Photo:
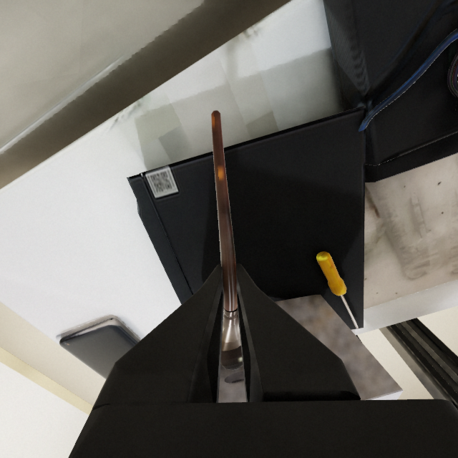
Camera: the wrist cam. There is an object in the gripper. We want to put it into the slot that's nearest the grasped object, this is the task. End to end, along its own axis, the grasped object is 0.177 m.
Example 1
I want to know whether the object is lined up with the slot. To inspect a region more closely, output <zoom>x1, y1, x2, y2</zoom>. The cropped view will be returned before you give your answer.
<zoom>180, 280, 300, 400</zoom>
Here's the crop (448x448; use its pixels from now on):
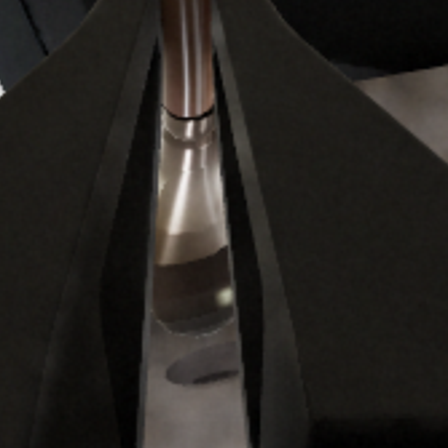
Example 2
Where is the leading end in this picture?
(206, 332)
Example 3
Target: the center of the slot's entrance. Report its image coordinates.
(216, 362)
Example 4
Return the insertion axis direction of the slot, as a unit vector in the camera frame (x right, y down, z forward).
[0.03, 0.91, 0.42]
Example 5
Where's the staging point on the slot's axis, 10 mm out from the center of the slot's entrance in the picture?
(215, 334)
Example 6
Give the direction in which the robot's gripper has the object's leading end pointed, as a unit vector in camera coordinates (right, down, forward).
[0.05, 0.90, 0.43]
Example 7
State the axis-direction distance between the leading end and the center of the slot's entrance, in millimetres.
4.4 mm
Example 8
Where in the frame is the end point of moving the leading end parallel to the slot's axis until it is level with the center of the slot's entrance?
(206, 344)
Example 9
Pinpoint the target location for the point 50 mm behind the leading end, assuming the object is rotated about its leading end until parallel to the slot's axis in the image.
(203, 172)
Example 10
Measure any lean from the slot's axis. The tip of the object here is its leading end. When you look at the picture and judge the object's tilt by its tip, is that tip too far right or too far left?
The tip is too far right.
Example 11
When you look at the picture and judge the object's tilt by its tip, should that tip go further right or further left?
The tip should go further left.
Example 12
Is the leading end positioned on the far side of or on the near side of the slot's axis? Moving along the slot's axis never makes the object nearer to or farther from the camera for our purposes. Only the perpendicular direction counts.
Far side
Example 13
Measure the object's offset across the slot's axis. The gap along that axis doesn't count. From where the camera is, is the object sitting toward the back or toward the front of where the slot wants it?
back
